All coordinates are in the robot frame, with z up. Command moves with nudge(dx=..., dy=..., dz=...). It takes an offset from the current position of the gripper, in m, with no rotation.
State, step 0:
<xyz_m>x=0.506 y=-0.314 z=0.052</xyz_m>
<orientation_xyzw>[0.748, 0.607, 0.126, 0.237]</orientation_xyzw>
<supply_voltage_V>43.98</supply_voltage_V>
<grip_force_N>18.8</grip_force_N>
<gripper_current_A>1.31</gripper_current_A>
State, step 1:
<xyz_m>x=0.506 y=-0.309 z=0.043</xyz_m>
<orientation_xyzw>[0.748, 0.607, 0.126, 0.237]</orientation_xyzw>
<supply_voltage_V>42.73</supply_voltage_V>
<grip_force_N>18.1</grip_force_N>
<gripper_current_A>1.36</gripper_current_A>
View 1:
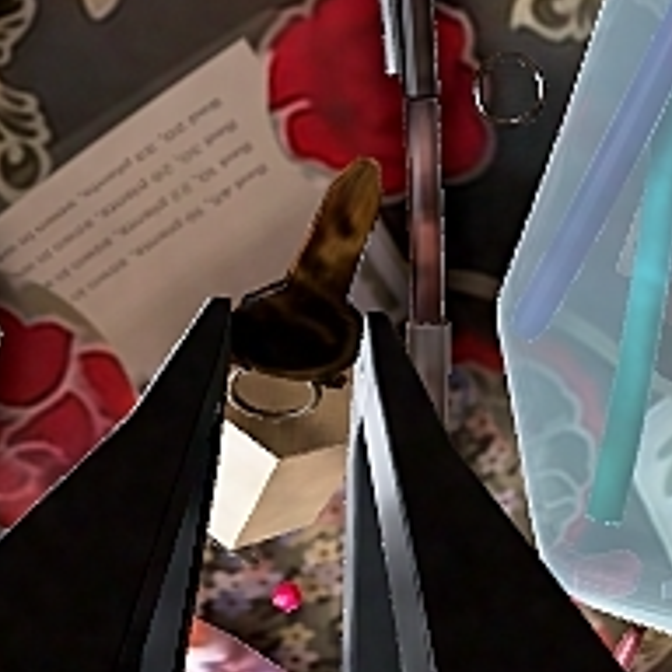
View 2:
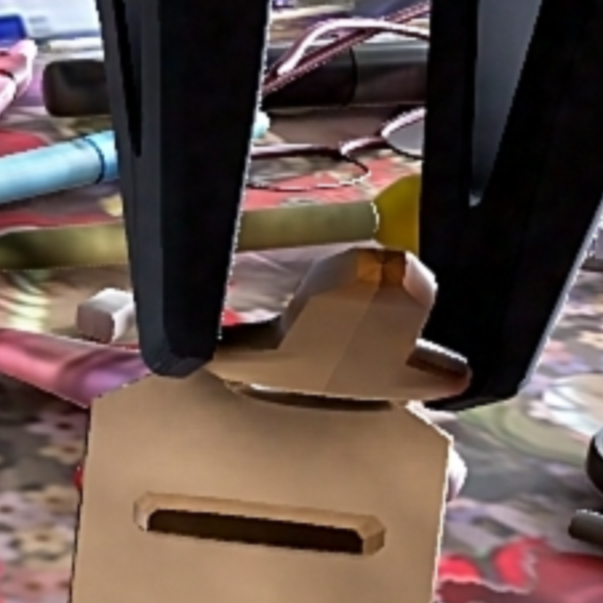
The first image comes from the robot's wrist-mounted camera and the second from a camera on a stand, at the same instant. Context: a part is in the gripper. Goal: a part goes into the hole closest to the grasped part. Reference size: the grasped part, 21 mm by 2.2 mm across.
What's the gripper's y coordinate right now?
-0.309 m
